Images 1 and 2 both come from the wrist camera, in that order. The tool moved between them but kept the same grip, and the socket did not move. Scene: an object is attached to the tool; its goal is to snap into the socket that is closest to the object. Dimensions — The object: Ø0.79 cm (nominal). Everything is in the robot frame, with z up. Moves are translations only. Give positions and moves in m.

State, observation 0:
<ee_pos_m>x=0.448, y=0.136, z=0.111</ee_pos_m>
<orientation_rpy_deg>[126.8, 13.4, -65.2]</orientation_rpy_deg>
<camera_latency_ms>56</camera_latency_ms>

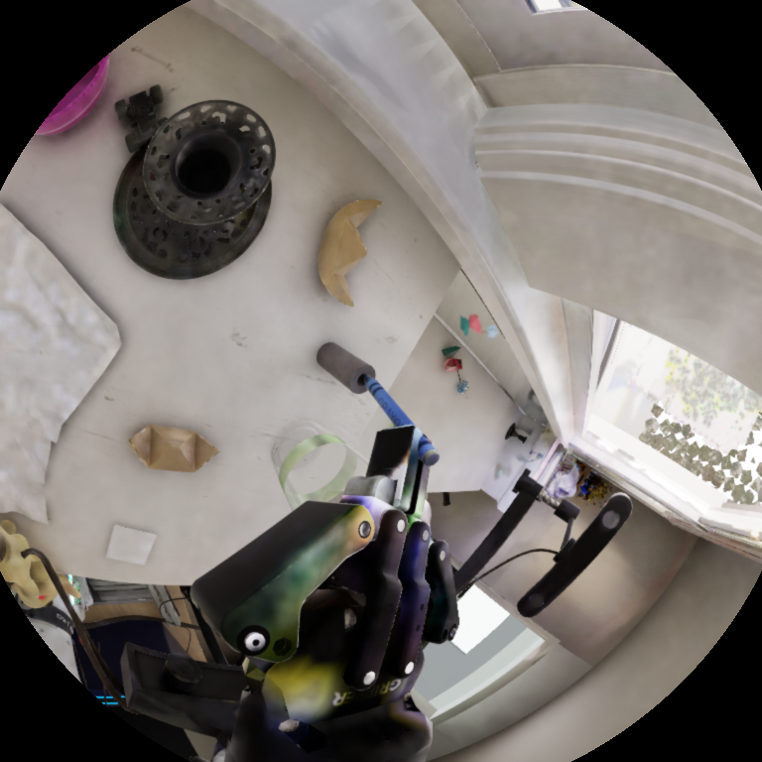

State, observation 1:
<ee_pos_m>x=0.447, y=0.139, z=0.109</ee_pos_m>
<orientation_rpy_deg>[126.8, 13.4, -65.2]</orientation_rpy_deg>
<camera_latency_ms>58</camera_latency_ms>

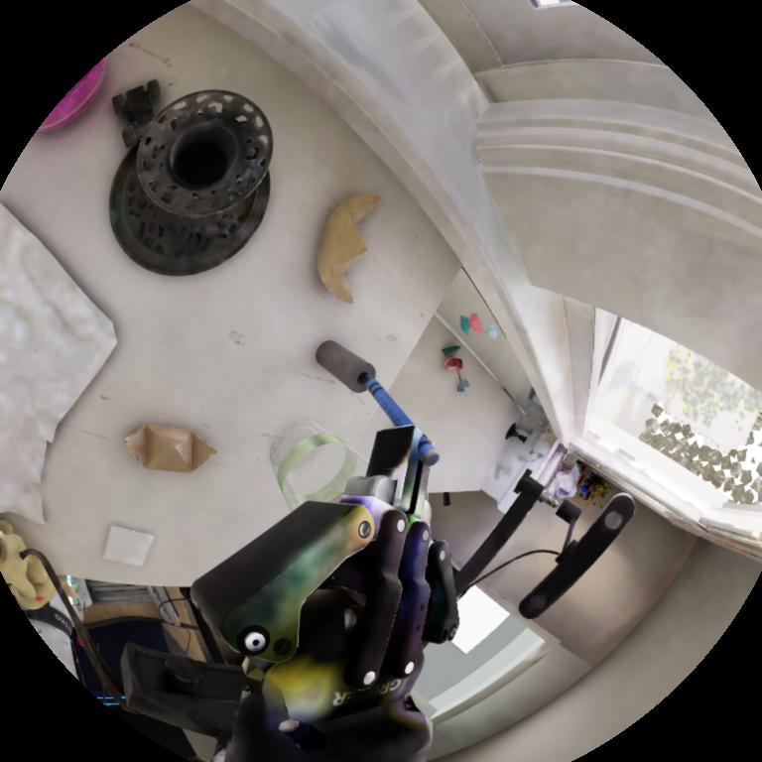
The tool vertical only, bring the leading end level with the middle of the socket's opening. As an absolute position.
x=0.447, y=0.139, z=0.106
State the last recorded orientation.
[126.8, 13.4, -65.2]
